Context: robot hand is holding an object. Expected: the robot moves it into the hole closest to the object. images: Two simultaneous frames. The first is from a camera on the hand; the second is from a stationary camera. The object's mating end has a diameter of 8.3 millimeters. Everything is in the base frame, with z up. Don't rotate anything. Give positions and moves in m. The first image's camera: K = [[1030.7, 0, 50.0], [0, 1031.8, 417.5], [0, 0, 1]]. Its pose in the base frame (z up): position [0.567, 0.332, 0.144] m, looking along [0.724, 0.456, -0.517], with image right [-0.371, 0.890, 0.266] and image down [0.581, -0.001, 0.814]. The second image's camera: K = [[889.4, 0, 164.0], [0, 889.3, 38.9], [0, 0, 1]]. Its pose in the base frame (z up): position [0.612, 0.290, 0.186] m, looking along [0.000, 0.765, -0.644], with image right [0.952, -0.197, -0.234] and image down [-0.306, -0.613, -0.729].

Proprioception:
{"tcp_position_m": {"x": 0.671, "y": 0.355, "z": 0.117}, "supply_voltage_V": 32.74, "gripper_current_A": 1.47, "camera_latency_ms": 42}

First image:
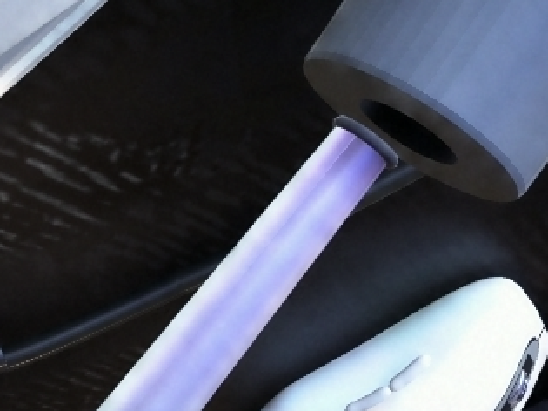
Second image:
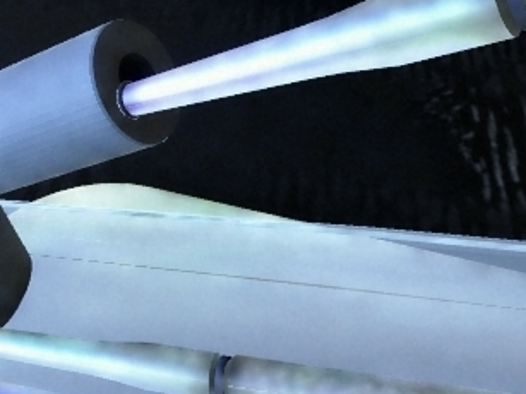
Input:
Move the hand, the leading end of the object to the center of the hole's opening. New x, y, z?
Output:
{"x": 0.673, "y": 0.364, "z": 0.112}
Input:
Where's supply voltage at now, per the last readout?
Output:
32.74 V
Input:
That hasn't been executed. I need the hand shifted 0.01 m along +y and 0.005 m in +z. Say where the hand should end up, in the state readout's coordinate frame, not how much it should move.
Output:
{"x": 0.671, "y": 0.365, "z": 0.122}
